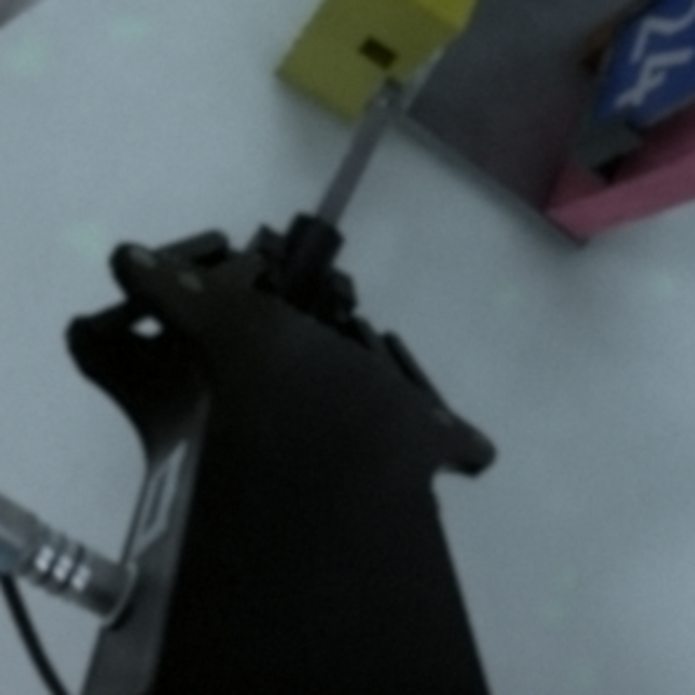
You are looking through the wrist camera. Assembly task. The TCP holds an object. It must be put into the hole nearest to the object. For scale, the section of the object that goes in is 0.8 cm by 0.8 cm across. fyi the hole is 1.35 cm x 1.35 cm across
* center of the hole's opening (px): (378, 53)
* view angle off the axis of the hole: 58°
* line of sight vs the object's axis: 58°
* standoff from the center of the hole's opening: 7.3 mm
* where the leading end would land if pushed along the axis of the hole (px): (401, 64)
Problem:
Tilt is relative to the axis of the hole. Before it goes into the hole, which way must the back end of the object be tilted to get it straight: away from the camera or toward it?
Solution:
The back end must be tilted 2° away from the camera.
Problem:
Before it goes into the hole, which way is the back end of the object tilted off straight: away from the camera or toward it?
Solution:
The back end is tilted 2° toward the camera.
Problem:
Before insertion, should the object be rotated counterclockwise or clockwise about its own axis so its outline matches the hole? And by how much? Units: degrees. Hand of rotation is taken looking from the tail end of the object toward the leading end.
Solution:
Can't tell exactly from this view: somewhere between 13° clockwise and 31° counterclockwise. I'd look again from closer, or from another side.
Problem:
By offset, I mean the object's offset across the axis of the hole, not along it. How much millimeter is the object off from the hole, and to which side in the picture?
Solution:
8.6 mm to the right
